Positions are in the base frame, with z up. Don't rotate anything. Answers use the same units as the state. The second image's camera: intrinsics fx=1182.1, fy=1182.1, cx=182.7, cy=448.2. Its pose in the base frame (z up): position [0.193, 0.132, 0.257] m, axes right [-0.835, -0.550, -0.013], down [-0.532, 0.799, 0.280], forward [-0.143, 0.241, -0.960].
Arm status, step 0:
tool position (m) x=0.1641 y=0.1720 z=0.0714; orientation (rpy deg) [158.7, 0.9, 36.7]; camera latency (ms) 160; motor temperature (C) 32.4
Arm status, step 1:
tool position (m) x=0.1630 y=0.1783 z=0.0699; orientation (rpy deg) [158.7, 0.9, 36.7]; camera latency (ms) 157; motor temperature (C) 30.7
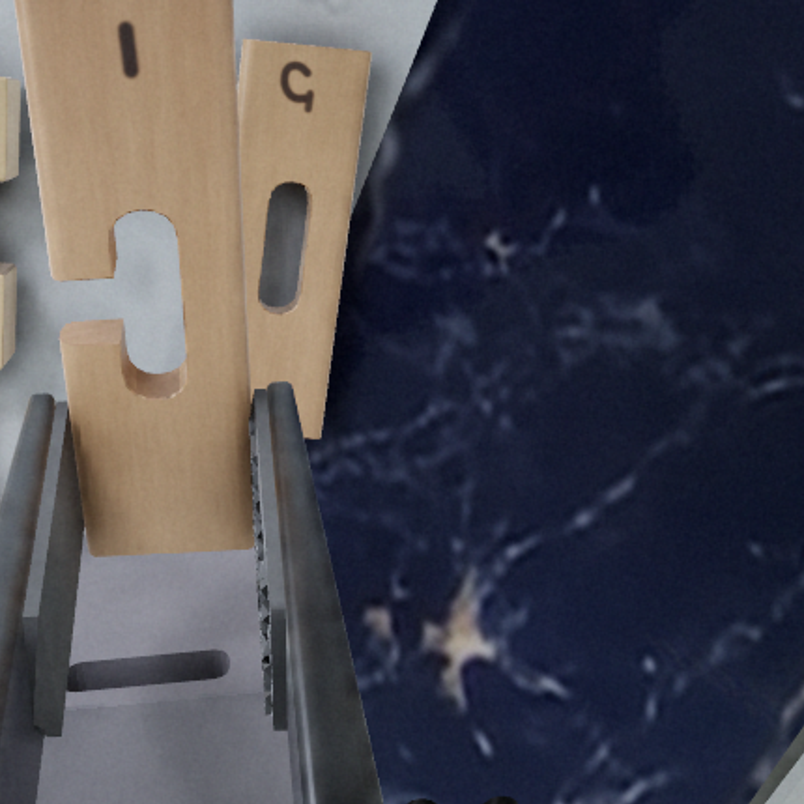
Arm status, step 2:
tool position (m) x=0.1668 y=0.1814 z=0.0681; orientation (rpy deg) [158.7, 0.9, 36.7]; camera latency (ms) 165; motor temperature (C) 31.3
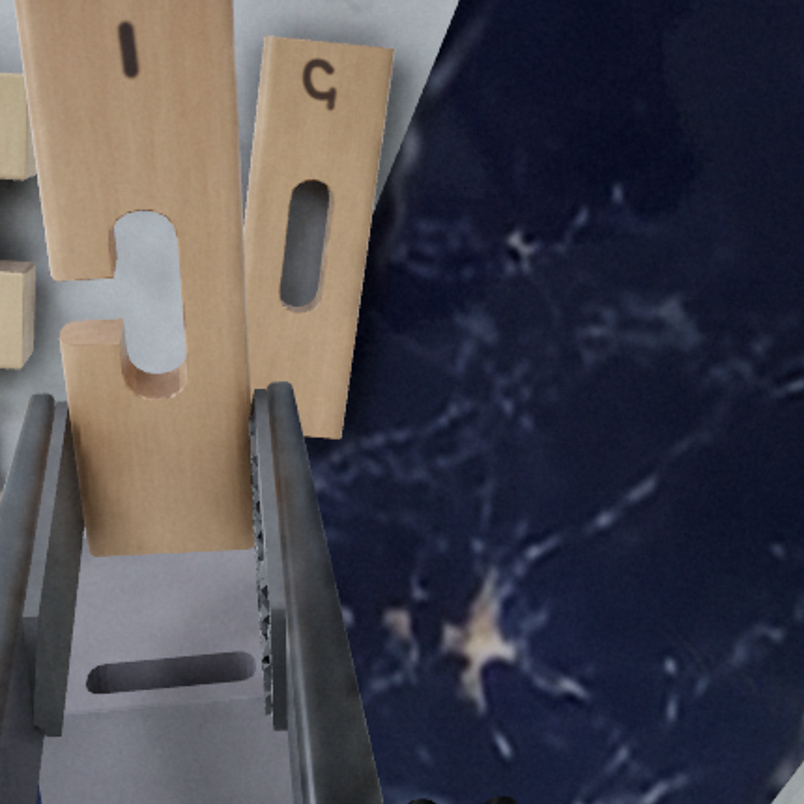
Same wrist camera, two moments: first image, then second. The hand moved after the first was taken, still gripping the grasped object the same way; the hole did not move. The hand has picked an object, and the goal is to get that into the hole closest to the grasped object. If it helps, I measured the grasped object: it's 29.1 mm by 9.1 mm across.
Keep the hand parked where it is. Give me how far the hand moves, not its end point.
x=0.0000 y=0.0000 z=0.0000

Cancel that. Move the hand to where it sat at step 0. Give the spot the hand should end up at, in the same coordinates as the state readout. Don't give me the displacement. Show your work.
Now at x=0.1668 y=0.1814 z=0.0681
Move by x=-0.0027 y=-0.0094 z=0.0033
x: 0.1668 - 0.0027 = 0.1641
y: 0.1814 - 0.0094 = 0.1720
z: 0.0681 + 0.0033 = 0.0714
Final answer: x=0.1641 y=0.1720 z=0.0714

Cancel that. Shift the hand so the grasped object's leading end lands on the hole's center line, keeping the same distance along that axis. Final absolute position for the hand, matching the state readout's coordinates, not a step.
x=0.1701 y=0.1841 z=0.0538
